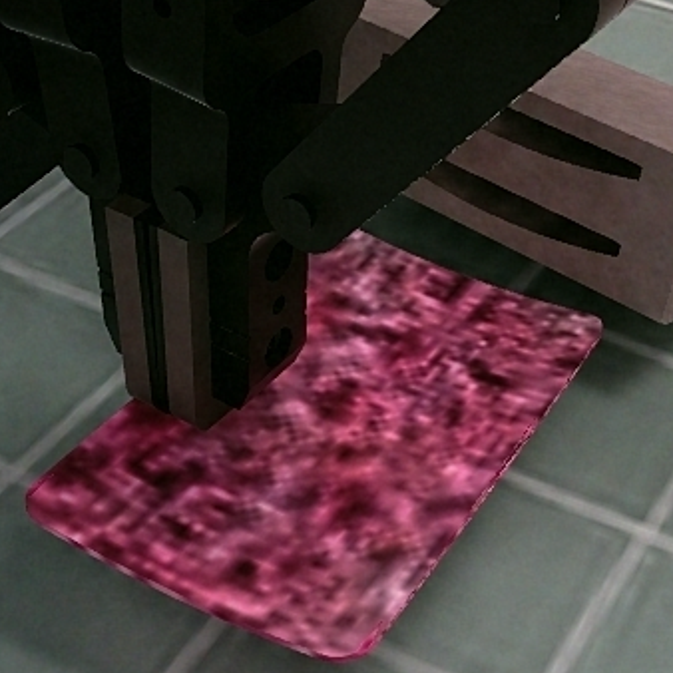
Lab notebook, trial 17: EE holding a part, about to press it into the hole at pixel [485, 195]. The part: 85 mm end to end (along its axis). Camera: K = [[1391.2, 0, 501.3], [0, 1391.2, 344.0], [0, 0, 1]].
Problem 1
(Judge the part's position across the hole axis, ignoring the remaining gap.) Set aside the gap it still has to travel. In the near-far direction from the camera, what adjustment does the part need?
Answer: Move it nearer the camera.

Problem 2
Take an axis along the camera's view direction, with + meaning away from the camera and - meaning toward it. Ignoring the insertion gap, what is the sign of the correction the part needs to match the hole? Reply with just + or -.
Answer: -

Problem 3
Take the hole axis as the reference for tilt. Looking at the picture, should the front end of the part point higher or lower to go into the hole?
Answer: lower

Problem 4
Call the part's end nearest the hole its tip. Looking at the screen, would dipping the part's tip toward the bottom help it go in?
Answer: Yes

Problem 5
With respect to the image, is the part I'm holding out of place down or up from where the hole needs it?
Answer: down

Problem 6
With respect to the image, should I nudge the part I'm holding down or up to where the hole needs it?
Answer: up

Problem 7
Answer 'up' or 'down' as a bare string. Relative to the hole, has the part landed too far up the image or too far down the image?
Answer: down
